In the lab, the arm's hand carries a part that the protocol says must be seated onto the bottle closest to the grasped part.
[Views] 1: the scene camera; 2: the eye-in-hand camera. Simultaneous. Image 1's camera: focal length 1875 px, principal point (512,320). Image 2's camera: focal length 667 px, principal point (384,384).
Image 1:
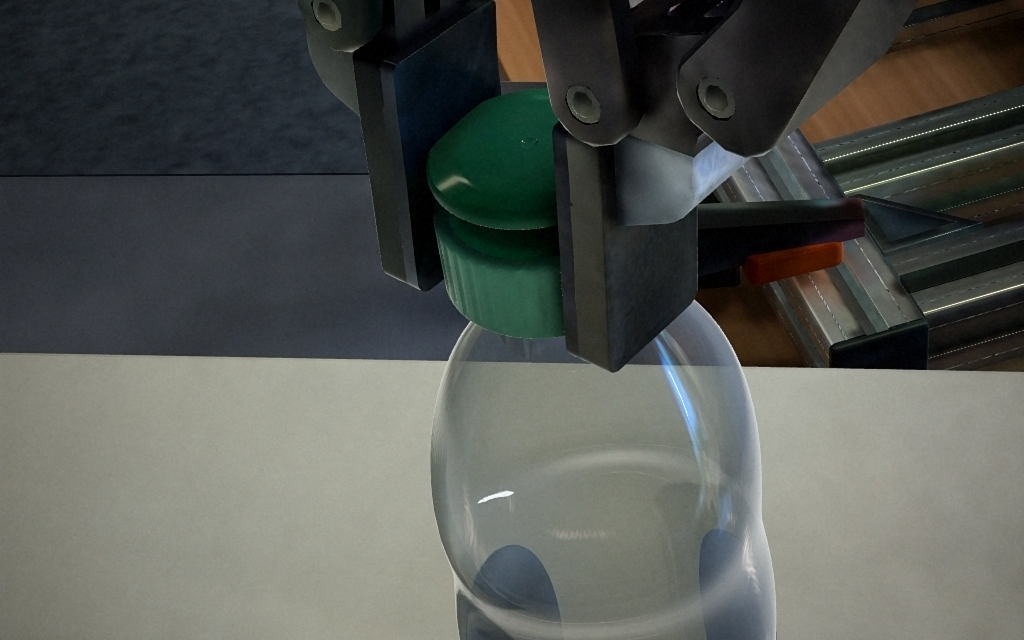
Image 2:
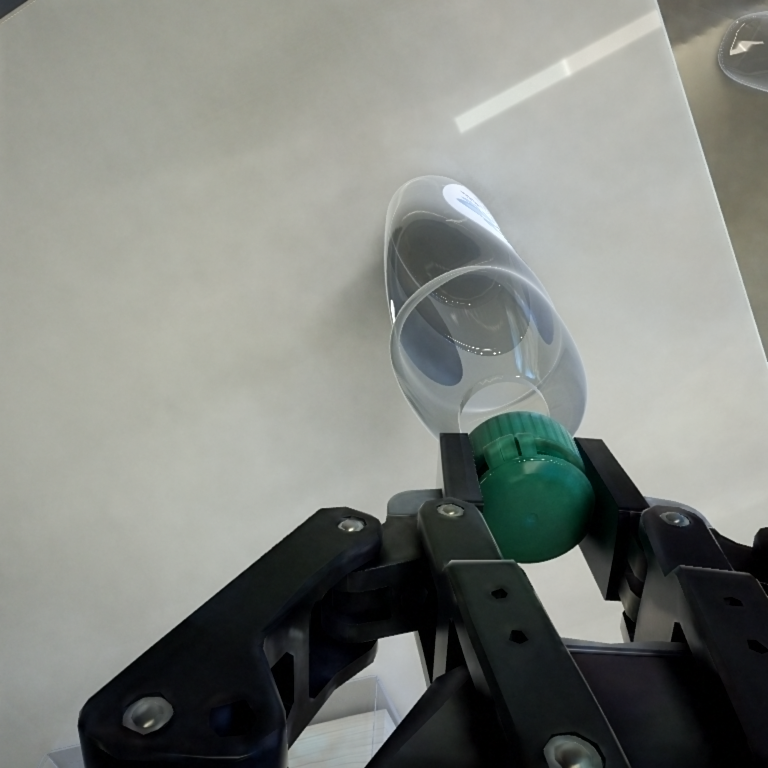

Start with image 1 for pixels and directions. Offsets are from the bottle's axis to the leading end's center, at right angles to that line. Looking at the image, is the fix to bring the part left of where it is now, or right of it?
The fix is to bring it right.

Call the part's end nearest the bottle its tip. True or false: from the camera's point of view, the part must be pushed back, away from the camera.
True

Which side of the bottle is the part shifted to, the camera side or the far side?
The camera side, 5.8 mm.
